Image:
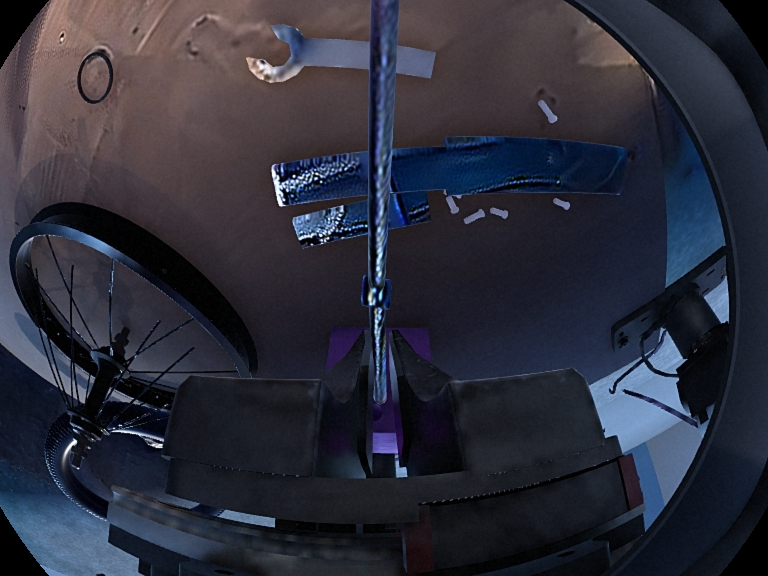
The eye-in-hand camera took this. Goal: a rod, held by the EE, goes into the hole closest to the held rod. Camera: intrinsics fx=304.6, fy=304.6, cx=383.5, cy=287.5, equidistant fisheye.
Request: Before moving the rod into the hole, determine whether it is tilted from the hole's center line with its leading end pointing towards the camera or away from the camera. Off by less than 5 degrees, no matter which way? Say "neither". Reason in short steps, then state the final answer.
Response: If it were straight, the rod would be seen about 25° from end-on
It's seen about 25° from end-on
Its back end leans 25 - 25 = 0°
So: neither
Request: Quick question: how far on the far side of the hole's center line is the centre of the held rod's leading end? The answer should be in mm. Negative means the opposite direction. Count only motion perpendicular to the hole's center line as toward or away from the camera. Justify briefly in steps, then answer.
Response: Leading end at [380, 397], hole at [373, 412]
Gap along the axis ≈ 9.7 mm
Pushed straight in, it lands at [380, 403]
Its miss has a component of 8.0 px away from the camera
Scale that way ≈ 1.4 px/mm
Offset = 8.0 / 1.4 = 5.7 mm
So: 5.7
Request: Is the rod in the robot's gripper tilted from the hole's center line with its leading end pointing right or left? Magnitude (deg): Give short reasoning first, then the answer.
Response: Leading end at [380, 397]
50 mm back along its center line: [381, 353]
If it were straight, that would be at [378, 354]
The difference has a component of 2.5 px right
At about 2.06 px/mm, that's 2.5 / 2.06 = 1.2 mm
Its back end leans asin(1.2 / 50) = 1° that way, so its leading end points left
So: Left, 1 degree
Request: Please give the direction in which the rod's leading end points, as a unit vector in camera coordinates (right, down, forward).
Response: [-0.02, 0.72, 0.69]
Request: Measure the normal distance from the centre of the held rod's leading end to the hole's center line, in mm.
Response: 7.2 mm
